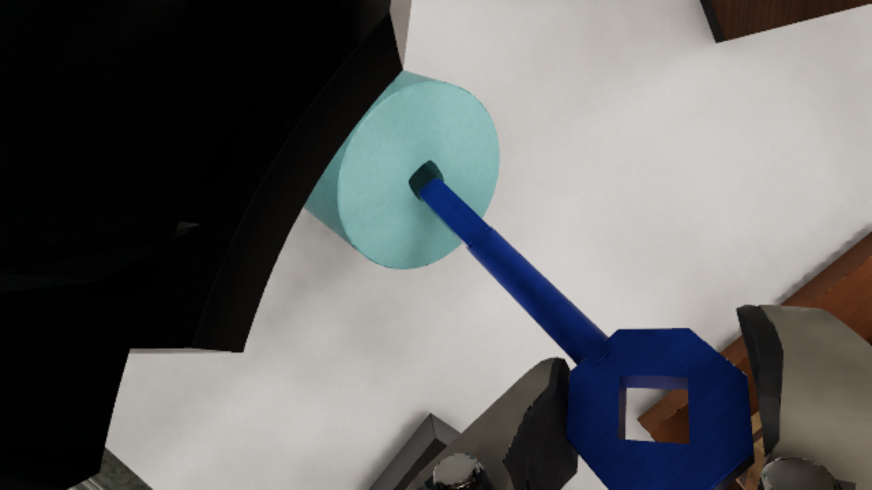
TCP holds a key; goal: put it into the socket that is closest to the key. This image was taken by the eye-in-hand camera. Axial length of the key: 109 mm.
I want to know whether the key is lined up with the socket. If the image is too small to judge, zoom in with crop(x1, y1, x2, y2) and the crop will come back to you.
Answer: crop(360, 110, 500, 250)
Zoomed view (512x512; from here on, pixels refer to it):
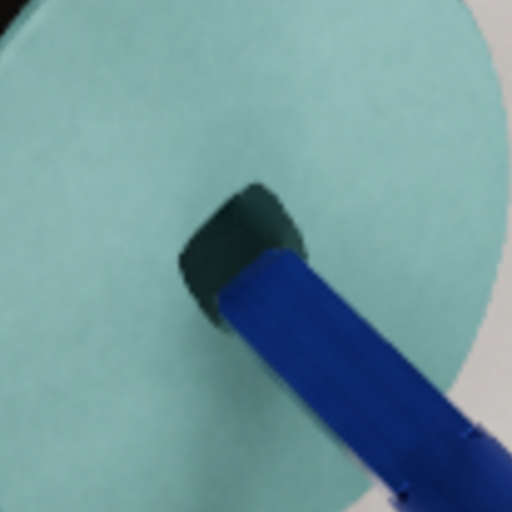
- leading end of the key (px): [257, 290]
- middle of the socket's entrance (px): [244, 259]
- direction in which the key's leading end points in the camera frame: [-0.50, -0.55, 0.67]
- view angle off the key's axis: 44°
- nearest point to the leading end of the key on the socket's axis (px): [265, 270]
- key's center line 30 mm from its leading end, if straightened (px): [487, 414]
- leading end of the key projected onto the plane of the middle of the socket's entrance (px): [236, 279]
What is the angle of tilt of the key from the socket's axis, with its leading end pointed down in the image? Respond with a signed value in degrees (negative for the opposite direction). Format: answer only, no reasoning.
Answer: -11
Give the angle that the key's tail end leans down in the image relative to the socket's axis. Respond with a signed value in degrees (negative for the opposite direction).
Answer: 11
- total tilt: 12°
